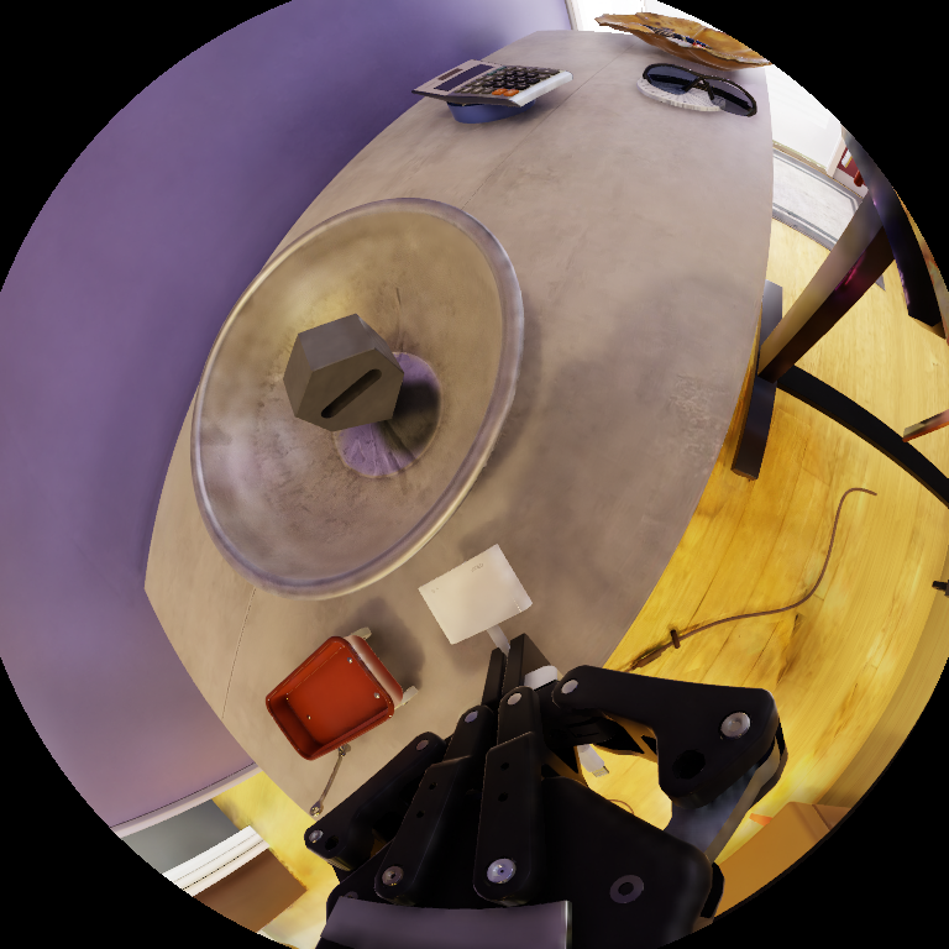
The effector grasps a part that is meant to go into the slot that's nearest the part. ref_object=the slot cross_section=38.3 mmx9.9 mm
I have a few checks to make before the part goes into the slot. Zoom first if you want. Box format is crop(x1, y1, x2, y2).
crop(250, 240, 840, 830)
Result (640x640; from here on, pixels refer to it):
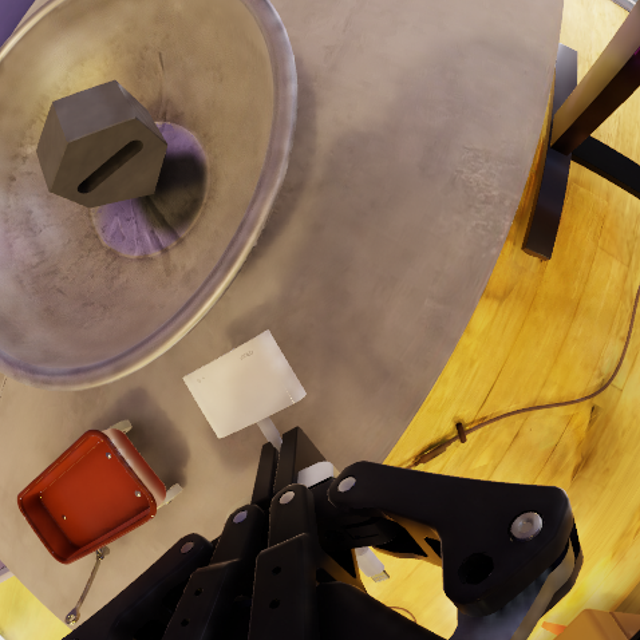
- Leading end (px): (223, 354)
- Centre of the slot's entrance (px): (109, 167)
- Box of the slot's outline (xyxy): [77, 140, 143, 193]
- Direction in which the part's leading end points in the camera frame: [-0.50, -0.84, 0.19]
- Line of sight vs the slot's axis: 53°
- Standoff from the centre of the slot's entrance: 97.1 mm
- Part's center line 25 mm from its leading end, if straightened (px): (259, 414)
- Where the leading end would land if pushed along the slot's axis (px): (118, 155)
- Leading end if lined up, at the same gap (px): (210, 363)

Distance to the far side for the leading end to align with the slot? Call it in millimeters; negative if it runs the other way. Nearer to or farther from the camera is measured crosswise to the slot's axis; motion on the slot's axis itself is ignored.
5.1

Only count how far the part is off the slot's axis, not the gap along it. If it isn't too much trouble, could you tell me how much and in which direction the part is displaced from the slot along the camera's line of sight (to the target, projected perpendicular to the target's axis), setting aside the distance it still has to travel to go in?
5.1 mm toward the camera

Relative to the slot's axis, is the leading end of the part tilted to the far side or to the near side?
Near side

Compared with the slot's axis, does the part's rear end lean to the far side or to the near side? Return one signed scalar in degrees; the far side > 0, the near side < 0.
5

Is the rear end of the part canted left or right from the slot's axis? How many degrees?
0°

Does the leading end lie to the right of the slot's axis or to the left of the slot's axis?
Right

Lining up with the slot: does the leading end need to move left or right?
Left
